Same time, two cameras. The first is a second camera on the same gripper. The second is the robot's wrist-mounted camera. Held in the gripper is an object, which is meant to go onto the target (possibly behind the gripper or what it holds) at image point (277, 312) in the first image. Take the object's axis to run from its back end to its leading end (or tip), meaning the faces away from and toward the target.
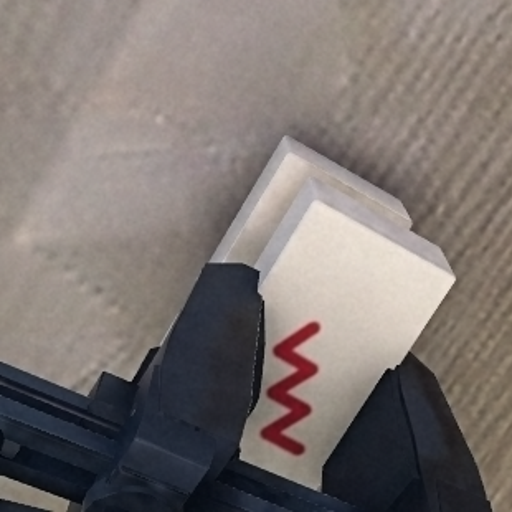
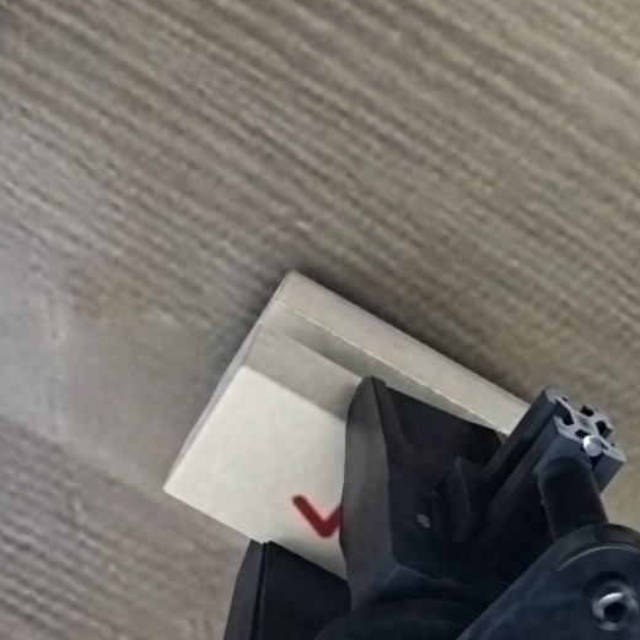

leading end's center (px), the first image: (295, 340)
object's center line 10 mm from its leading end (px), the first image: (298, 365)
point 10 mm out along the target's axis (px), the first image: (279, 333)
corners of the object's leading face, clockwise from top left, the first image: (309, 173), (442, 247), (282, 491), (148, 433)
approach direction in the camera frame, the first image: [-0.19, -0.29, 0.94]
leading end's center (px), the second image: (368, 462)
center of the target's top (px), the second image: (375, 436)
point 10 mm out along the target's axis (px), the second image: (368, 467)
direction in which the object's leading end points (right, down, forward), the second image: [0.11, -0.33, 0.94]
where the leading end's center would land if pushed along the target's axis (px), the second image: (377, 423)
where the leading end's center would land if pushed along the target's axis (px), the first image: (291, 313)
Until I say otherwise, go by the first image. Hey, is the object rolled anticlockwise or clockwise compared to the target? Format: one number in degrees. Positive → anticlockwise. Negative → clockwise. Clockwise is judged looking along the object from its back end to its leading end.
0
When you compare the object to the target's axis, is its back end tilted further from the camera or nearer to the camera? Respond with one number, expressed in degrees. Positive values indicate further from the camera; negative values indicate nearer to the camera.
1
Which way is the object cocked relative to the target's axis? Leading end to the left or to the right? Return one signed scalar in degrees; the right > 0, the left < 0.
1
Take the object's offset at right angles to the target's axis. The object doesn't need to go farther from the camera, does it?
No, it doesn't.
